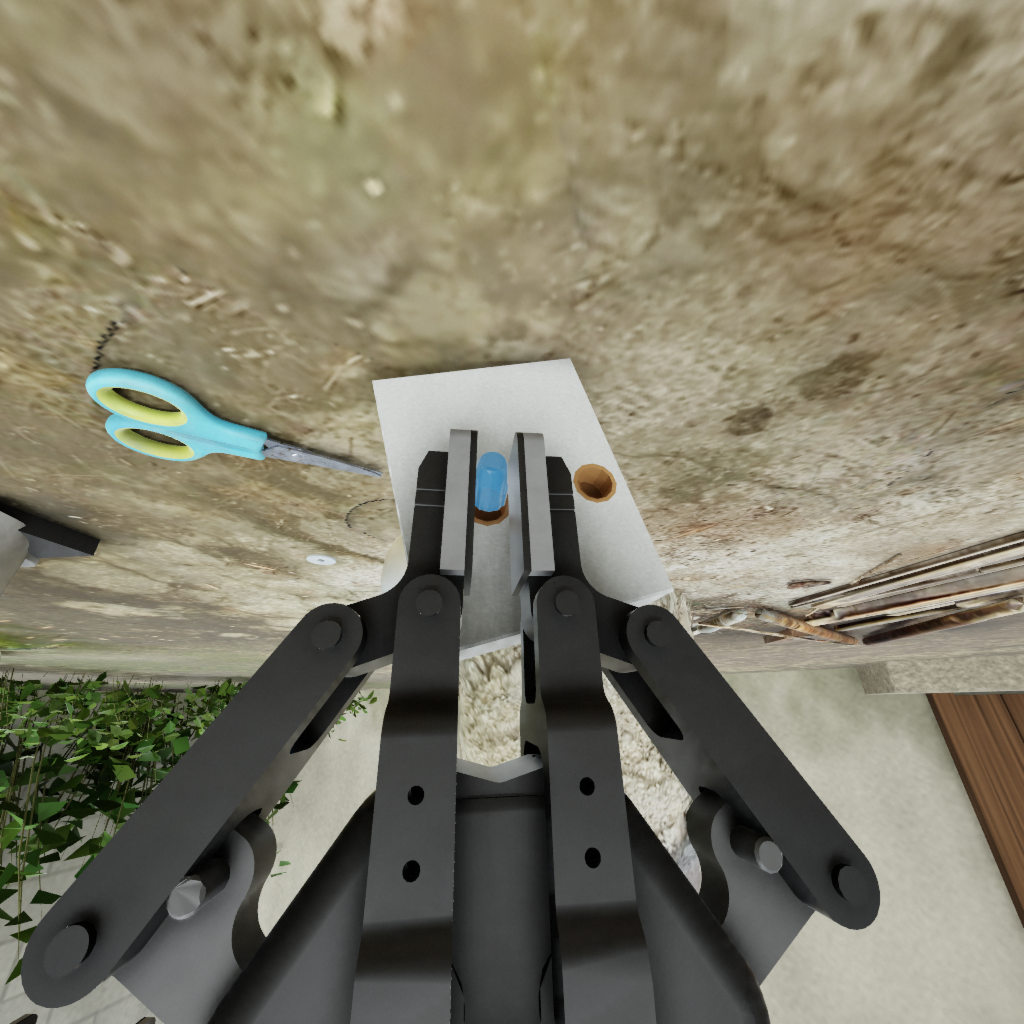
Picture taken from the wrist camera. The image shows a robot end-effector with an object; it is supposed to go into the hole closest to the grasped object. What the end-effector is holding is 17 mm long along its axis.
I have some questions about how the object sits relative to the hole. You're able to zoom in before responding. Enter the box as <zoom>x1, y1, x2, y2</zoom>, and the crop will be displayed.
<zoom>420, 450, 530, 560</zoom>
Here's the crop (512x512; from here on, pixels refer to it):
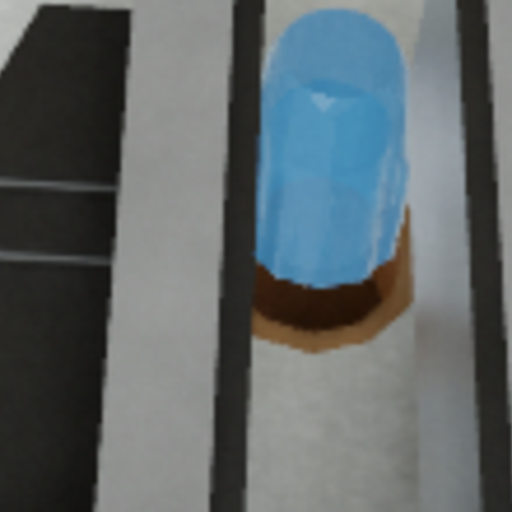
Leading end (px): (318, 222)
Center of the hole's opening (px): (313, 250)
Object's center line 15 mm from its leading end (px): (337, 74)
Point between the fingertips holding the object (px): (344, 106)
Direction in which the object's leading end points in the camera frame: [-0.12, 0.57, 0.81]
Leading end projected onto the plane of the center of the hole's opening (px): (314, 242)

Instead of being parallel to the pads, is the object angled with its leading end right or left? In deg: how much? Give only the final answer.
Left, 1°

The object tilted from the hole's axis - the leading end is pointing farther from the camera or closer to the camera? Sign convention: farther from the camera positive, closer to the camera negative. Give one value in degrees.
-9

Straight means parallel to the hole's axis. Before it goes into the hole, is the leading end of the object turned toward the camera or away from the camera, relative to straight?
toward

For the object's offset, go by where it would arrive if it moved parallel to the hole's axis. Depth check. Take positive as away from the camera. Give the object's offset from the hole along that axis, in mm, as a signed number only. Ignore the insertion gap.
+1
